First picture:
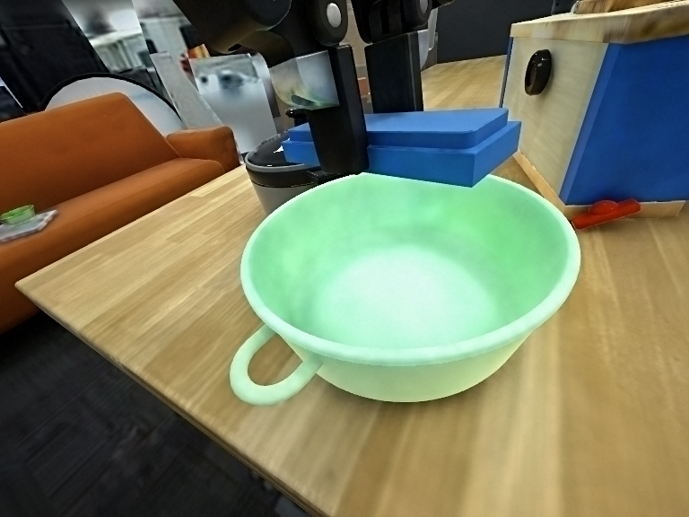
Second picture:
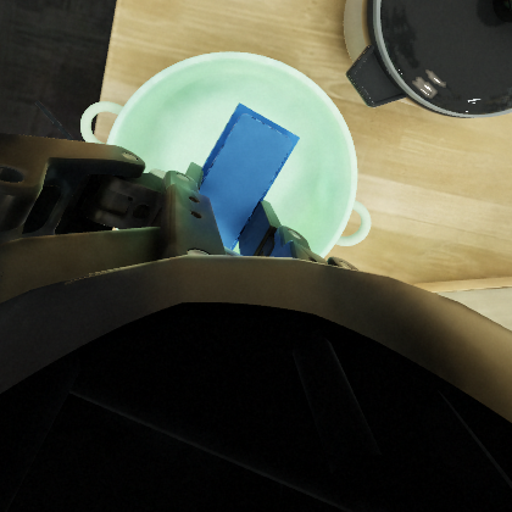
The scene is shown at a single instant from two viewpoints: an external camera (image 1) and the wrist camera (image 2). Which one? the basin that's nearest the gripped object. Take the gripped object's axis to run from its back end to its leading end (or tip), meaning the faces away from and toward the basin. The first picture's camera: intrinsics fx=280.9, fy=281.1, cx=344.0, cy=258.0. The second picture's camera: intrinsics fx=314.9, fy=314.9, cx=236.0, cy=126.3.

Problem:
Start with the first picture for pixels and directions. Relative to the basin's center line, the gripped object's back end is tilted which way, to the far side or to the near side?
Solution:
far side
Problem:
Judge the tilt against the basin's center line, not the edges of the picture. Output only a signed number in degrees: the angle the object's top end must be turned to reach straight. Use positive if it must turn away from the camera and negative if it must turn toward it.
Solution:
-1.8
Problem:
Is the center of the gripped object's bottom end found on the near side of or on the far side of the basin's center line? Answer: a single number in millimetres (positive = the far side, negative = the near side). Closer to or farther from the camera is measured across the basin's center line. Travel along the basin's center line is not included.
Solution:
-5.2
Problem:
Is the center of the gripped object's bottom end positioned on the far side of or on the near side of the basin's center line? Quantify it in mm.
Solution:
near side, 5.2 mm
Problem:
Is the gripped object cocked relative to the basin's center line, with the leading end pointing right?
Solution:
yes
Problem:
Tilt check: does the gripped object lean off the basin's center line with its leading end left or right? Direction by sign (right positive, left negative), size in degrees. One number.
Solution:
+2.3
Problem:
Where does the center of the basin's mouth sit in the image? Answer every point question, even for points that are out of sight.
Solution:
(390, 223)
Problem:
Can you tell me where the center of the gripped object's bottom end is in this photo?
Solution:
(378, 157)
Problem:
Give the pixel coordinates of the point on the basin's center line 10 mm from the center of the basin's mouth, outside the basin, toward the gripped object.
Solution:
(389, 206)
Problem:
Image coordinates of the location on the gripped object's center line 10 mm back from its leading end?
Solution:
(375, 132)
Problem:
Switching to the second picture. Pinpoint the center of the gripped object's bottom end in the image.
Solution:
(218, 202)
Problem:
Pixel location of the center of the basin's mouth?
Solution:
(230, 182)
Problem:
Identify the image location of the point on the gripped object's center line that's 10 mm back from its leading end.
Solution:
(218, 210)
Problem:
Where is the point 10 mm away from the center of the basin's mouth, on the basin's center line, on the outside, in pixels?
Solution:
(230, 188)
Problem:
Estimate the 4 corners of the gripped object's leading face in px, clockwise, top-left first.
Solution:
(238, 102), (295, 134), (199, 296), (143, 268)
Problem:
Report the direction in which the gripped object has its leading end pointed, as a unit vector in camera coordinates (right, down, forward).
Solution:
[-0.04, -0.11, 0.99]
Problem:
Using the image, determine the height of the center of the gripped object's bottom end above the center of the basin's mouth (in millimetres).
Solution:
35.9 mm
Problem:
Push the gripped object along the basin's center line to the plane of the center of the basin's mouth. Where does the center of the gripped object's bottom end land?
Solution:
(220, 179)
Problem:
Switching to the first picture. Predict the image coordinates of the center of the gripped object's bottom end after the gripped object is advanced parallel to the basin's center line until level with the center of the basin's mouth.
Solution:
(384, 229)
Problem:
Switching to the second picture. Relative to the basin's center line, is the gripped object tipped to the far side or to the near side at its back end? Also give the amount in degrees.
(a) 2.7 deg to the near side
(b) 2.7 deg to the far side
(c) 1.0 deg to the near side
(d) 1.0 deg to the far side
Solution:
a
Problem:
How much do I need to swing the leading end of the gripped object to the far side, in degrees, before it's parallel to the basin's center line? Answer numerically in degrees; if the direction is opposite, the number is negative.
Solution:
-2.7
